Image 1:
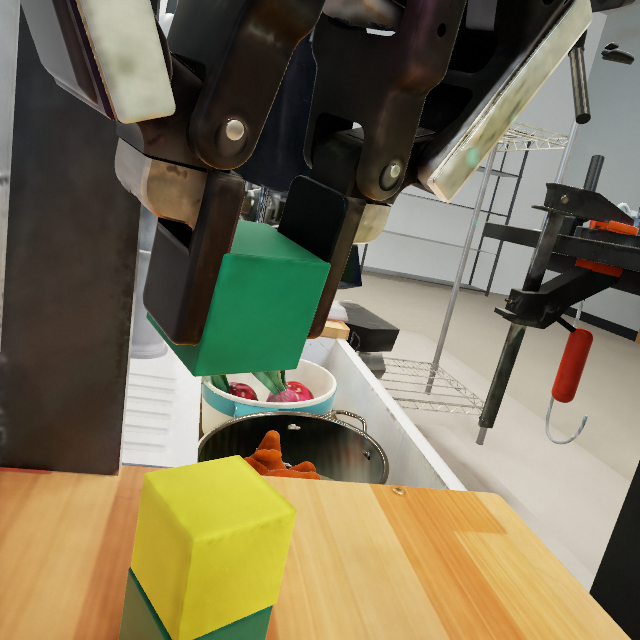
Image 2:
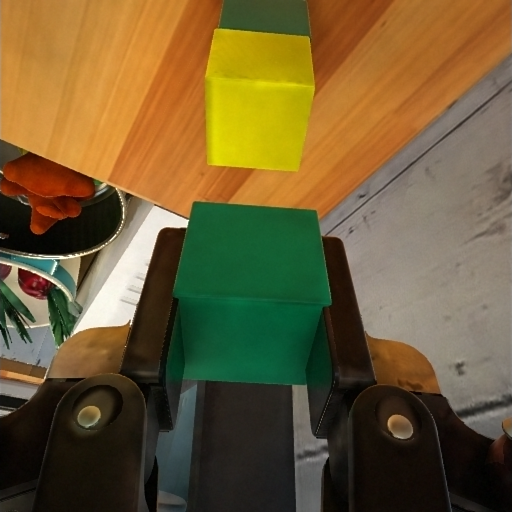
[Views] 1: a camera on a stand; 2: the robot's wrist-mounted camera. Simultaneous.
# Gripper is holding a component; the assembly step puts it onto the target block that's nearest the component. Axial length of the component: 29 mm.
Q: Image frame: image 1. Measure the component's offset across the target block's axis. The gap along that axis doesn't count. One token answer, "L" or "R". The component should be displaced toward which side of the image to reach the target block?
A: R

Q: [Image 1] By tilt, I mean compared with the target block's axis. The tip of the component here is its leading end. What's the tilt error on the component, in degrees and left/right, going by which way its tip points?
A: 5.1° left

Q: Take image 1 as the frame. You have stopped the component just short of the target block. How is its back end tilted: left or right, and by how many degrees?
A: Right, 5.1°

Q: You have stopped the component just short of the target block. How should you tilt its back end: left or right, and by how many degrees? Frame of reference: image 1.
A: Left, 5.1°

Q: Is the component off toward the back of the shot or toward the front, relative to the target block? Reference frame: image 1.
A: Toward the back

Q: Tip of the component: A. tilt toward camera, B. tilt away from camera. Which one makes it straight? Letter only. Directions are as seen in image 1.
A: A

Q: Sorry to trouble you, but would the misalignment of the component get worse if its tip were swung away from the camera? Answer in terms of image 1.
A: Yes
